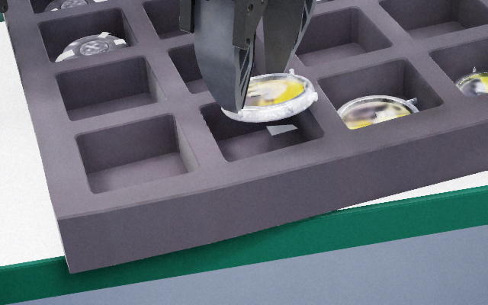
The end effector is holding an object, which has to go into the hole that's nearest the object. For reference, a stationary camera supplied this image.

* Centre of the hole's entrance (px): (261, 122)
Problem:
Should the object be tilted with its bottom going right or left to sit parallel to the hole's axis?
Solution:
Left
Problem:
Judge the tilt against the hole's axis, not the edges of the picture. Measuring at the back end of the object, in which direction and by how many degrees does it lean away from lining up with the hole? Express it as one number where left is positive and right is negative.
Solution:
+3.6°
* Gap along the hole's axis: 8.1 mm
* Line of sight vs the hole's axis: 56.3 degrees
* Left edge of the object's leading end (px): (222, 110)
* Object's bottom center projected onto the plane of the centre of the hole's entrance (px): (269, 115)
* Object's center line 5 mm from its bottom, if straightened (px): (268, 96)
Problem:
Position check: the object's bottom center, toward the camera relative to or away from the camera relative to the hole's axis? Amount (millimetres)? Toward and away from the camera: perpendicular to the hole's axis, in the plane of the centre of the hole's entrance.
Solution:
Away, 6.4 mm
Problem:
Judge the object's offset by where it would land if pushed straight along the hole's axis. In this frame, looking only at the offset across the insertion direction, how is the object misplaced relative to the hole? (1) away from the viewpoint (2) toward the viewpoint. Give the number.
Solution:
1
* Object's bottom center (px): (268, 104)
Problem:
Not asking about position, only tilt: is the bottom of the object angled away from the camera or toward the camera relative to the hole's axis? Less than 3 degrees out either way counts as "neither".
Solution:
Toward
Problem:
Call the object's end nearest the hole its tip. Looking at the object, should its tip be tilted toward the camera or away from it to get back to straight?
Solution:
away
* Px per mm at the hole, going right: 1.7
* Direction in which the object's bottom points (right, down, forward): [0.15, 0.89, 0.43]
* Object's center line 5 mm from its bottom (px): (267, 96)
